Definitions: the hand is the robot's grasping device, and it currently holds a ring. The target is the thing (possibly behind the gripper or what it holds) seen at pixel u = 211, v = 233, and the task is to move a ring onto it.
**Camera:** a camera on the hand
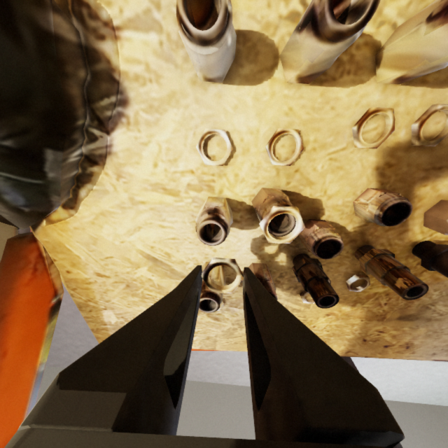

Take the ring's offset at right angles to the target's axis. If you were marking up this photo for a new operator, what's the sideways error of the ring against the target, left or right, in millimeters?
Right, 10.2 mm
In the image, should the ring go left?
Yes
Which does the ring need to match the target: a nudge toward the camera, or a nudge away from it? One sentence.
It needs a nudge toward the camera.
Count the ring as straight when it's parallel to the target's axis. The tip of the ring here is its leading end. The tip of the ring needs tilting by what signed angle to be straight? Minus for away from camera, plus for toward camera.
+7°
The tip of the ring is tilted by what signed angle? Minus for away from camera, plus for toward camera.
-7°
